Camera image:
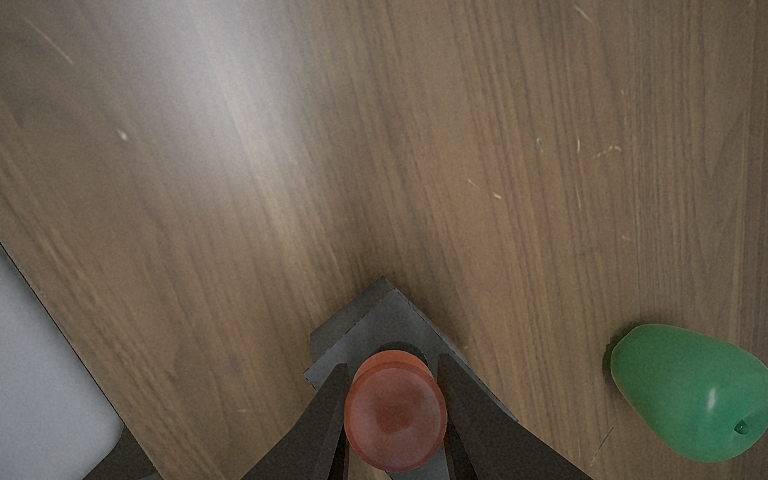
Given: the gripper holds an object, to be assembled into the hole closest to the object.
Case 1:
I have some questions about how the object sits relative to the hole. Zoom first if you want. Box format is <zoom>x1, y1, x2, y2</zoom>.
<zoom>320, 320, 480, 480</zoom>
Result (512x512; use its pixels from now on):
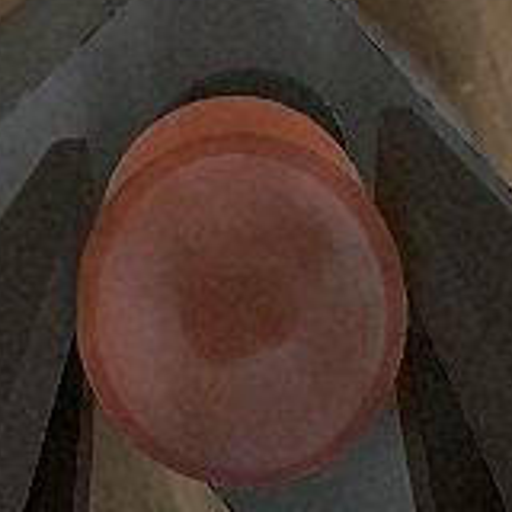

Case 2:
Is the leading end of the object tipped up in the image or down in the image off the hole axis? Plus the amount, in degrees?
2° up

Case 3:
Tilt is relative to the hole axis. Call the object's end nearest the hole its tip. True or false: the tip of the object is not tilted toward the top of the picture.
False

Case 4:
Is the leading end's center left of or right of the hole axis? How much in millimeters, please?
2.7 mm left
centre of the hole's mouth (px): (248,183)
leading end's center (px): (235,237)
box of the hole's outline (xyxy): [136, 68, 360, 303]
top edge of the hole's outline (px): (247,68)
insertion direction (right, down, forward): [0.00, 0.20, 0.98]
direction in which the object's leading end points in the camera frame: [0.01, 0.18, 0.98]
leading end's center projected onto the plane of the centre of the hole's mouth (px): (227,184)
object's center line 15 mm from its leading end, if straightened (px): (241,271)
